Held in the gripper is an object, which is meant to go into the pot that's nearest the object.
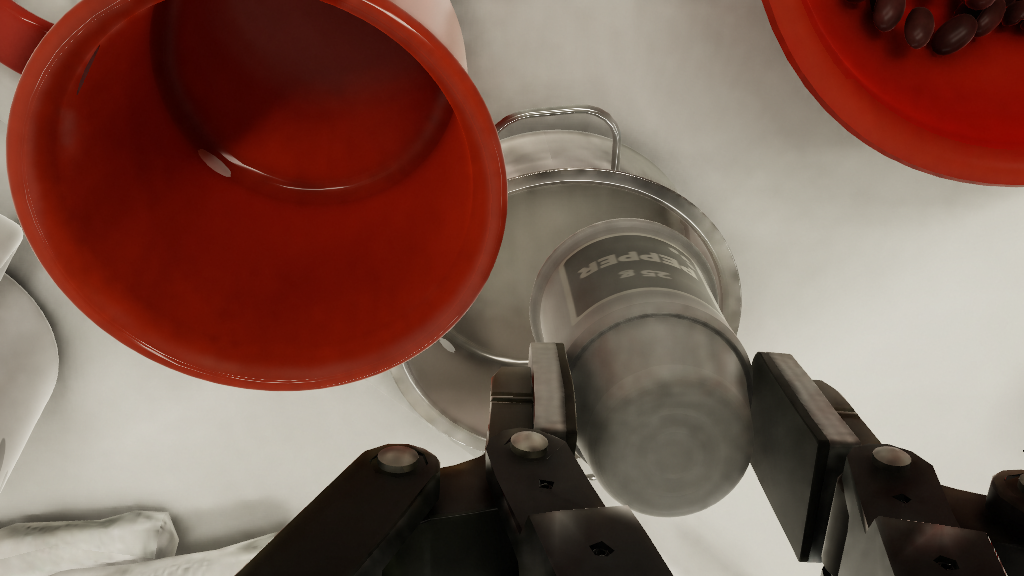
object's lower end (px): (622,307)
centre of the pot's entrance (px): (564,331)
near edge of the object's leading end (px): (600,220)
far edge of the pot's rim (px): (598,445)
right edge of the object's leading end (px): (714,282)
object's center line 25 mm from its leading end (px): (636,347)
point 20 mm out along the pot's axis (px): (574,378)
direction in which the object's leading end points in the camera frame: [-0.01, -0.34, 0.94]
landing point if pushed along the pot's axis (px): (611,272)
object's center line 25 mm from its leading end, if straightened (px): (644,371)

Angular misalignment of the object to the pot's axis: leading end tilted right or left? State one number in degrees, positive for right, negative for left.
+1

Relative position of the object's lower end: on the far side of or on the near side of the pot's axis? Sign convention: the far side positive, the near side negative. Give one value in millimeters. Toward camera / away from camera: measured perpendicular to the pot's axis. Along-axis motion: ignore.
-14.6

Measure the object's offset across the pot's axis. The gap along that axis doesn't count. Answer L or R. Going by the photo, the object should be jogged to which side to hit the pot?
L

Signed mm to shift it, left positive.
16.3 mm

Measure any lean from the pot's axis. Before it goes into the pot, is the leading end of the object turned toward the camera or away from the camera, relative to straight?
away
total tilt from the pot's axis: 15 degrees
